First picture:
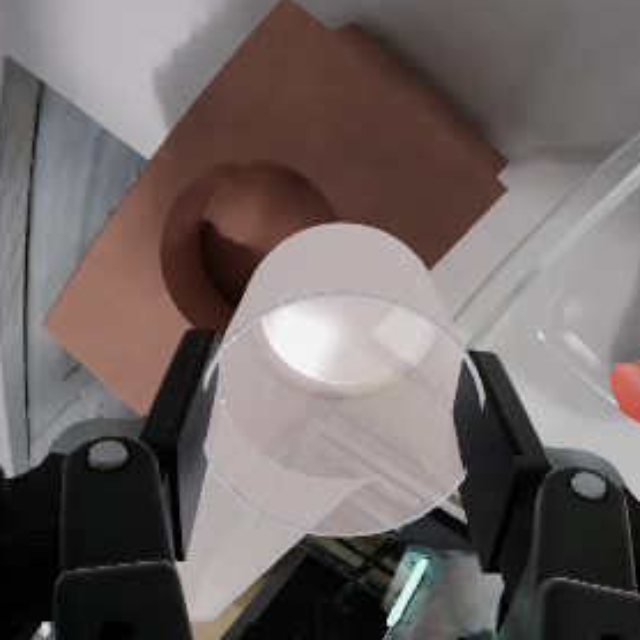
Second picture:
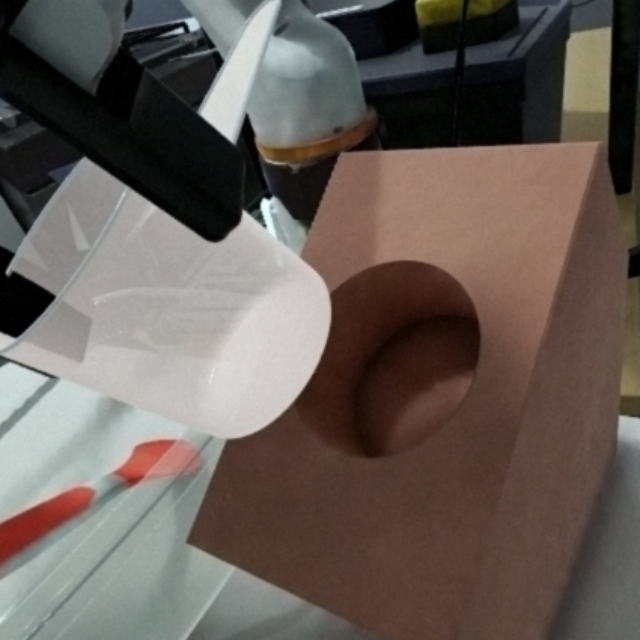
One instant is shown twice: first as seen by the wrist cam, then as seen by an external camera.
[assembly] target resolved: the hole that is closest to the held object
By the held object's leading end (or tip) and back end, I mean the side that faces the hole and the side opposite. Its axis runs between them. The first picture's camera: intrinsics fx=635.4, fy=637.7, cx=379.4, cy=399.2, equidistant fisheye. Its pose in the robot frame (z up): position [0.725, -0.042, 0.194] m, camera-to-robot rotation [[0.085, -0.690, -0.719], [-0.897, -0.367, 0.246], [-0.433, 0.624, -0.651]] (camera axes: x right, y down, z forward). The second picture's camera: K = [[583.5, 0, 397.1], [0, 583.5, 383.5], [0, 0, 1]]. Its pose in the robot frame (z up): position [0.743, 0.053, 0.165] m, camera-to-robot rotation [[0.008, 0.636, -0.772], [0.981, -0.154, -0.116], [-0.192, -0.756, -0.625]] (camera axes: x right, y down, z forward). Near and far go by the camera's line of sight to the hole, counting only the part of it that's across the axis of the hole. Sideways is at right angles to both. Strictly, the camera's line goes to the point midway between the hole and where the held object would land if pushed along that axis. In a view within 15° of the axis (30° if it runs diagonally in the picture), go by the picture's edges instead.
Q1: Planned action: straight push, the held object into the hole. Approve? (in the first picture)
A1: Not yet. Tilt the held object's back end 7 degrees left and 11 degrees toward the top of the picture, pivoting on its leading end. Shift the held object 23.3 mm left and 12.4 mm toward the top of the picture. Then guide it straight in.
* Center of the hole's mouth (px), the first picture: (248, 256)
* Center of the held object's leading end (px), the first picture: (341, 312)
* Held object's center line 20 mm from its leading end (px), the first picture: (341, 352)
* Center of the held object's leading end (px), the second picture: (266, 353)
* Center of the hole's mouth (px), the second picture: (379, 354)
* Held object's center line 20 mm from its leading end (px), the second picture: (194, 310)
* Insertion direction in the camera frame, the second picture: [0.45, 0.33, 0.83]
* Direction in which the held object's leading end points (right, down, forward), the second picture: [0.60, 0.41, 0.68]
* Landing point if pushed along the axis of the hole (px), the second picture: (283, 363)
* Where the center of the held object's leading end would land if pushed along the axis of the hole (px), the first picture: (345, 306)
